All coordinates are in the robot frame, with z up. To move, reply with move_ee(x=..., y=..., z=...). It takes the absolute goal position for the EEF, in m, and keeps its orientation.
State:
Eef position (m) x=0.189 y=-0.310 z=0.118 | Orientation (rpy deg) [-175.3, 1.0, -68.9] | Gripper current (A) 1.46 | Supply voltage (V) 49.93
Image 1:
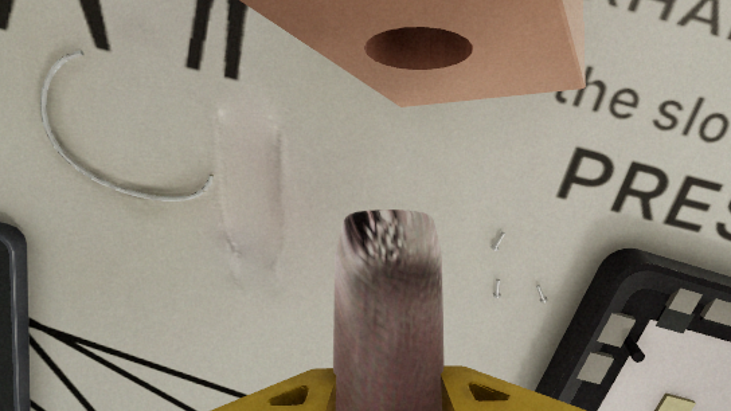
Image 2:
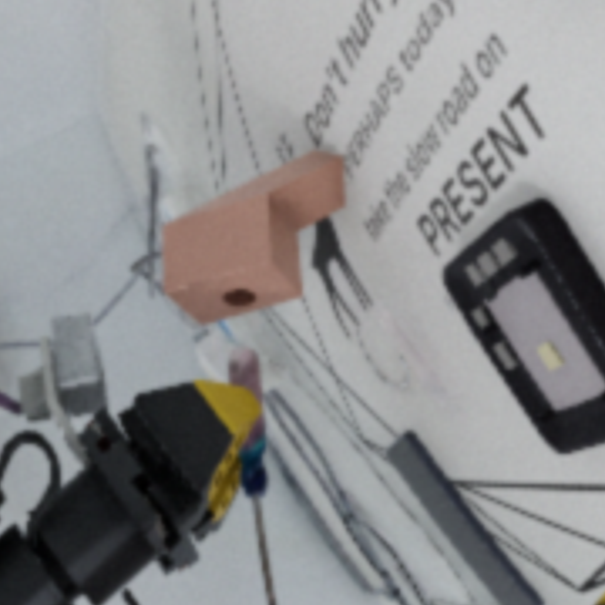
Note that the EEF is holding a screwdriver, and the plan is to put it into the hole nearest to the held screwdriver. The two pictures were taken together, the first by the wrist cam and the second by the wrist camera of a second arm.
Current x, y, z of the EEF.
x=0.189 y=-0.310 z=0.118
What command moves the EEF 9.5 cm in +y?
move_ee(x=0.189, y=-0.215, z=0.118)
